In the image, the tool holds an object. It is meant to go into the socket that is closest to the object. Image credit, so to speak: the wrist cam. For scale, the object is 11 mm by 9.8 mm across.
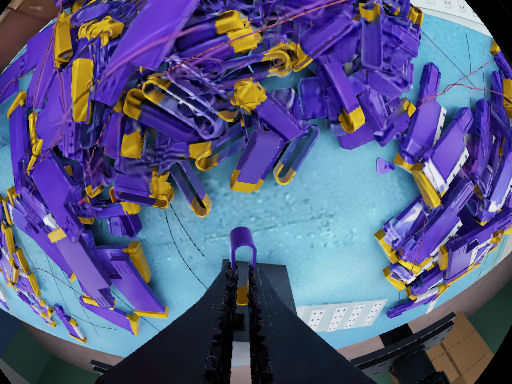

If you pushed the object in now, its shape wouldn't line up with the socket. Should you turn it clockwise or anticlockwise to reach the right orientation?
Turn it clockwise.
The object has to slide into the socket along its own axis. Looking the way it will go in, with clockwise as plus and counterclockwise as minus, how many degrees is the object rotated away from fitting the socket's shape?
-9°
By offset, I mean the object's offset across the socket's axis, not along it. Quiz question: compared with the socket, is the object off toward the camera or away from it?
Away from it
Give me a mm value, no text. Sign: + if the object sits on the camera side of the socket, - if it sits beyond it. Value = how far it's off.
-2.9
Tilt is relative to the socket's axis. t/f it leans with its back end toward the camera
true
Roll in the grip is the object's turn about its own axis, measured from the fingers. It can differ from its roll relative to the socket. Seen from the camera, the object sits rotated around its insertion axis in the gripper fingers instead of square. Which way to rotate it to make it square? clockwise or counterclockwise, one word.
clockwise
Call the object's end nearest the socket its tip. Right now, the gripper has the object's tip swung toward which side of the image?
Right
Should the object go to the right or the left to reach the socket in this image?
The left
